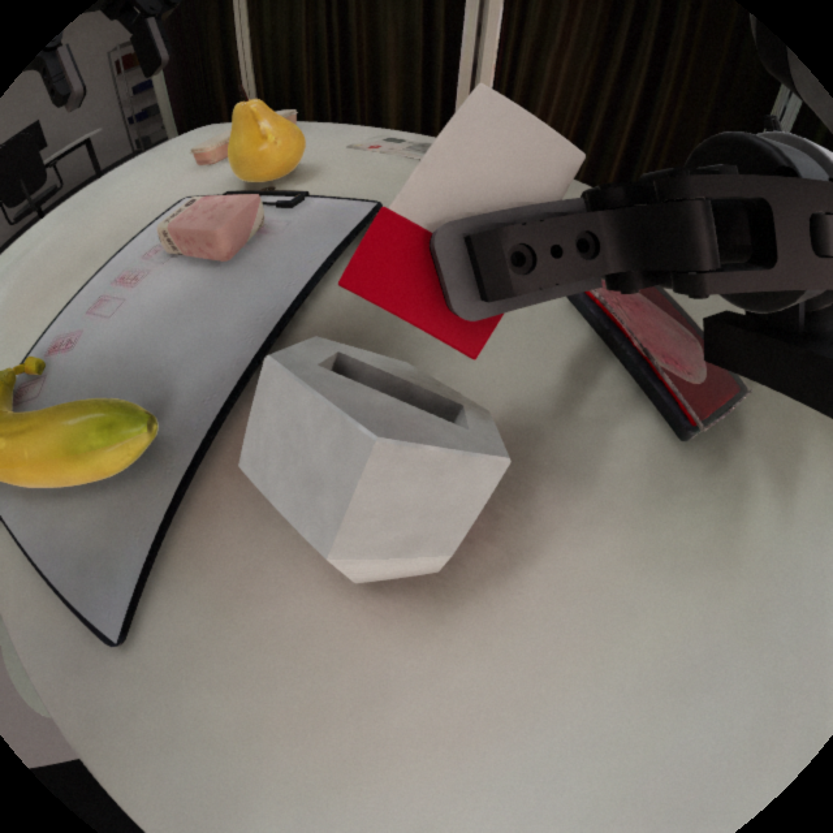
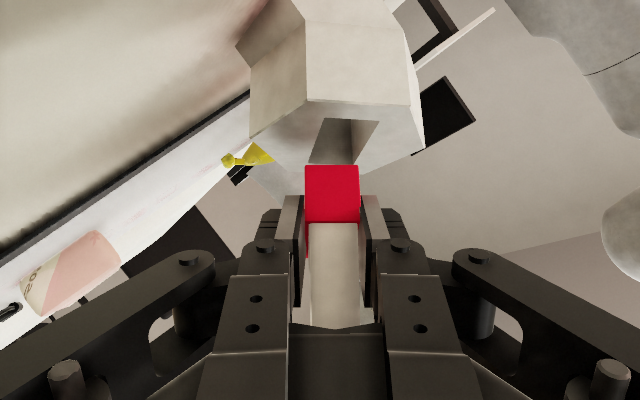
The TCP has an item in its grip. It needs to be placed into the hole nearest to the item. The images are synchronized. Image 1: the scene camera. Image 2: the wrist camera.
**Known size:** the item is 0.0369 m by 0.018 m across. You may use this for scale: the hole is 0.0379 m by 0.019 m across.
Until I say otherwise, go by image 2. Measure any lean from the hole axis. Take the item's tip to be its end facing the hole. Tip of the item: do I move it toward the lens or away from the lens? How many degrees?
Toward the lens, 7°

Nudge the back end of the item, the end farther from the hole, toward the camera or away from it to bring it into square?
Away from it

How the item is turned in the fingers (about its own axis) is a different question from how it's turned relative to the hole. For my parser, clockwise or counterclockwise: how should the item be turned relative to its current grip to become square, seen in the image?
counterclockwise

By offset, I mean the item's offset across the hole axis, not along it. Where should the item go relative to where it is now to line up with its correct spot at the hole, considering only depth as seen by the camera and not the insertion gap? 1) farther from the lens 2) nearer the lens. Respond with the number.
2

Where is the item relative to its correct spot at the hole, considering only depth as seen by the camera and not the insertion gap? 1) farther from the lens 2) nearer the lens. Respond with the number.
1

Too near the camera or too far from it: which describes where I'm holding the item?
Too far from it.

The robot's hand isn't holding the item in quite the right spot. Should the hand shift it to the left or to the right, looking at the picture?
It should shift it to the right.

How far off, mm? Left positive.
5 mm

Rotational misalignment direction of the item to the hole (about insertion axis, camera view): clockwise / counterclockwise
counterclockwise

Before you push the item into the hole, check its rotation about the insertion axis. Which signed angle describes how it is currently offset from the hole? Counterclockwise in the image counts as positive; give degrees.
+8°
